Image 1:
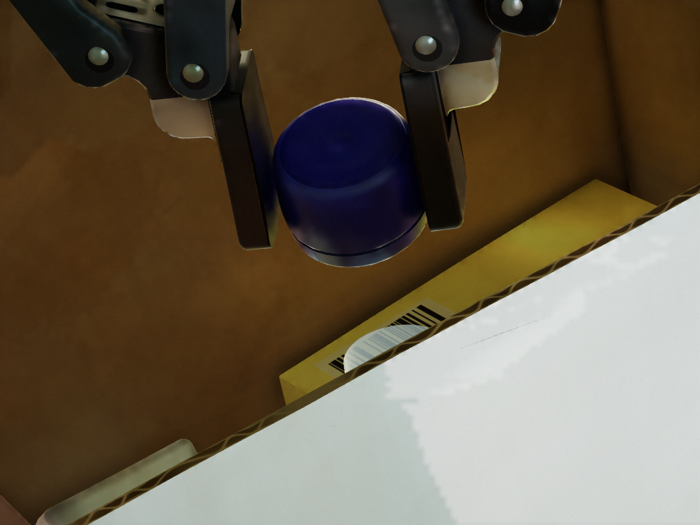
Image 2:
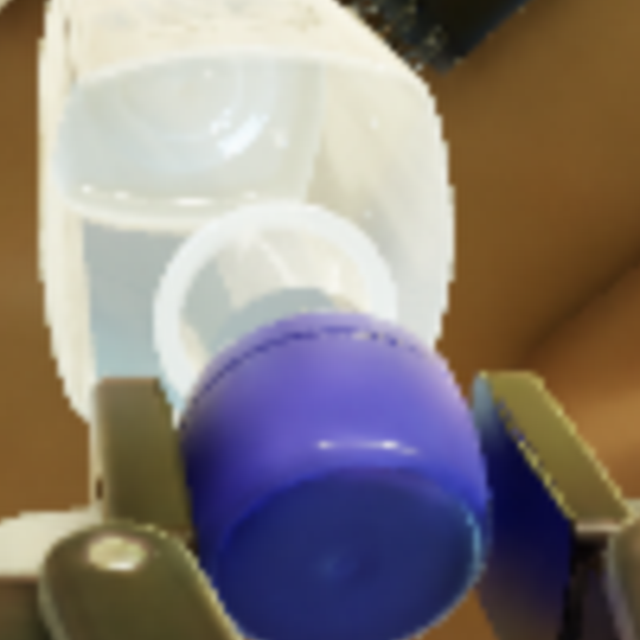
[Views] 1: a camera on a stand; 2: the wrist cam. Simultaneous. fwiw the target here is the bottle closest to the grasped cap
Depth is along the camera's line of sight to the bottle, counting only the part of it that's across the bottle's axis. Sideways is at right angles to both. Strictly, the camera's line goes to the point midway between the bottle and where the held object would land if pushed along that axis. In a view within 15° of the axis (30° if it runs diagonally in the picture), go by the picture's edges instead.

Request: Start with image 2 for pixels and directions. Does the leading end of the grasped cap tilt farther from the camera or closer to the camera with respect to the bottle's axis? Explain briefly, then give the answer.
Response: If it were straight, the grasped cap would be seen about 26° from end-on
It's seen about 40° from end-on
Its back end leans 40 - 26 = 14° farther from the camera, so its leading end points closer to the camera
=> closer
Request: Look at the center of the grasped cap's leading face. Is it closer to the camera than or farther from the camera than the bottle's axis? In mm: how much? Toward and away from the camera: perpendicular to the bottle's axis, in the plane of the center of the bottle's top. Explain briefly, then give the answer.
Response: Image 2: leading end at [318, 421], bottle at [295, 372]
Image 1: leading end at [361, 215], bottle at [395, 354]
Let g be the gap along the axis, d the offset away from image 2's camera, and s the offset to the right in image 2
s ≈ 0.4 mm
In image 2 it looks 5.7 mm out along the axis: 0.41 g + 0.91 d = 5.7
In image 1 it looks 30.2 mm out along the axis: 0.82 g - 0.56 d + 0.12 s = 30.2
Solving: g = 31.4 mm, d = -7.9 mm
=> closer, 7.9 mm
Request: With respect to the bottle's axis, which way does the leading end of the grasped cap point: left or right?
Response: right
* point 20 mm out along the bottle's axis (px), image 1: [379, 278]
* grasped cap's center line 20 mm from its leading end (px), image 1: [342, 150]
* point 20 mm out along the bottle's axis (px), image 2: [321, 438]
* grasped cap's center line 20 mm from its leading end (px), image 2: [343, 551]
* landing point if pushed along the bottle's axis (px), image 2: [277, 318]
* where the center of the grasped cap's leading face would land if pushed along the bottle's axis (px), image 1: [386, 336]
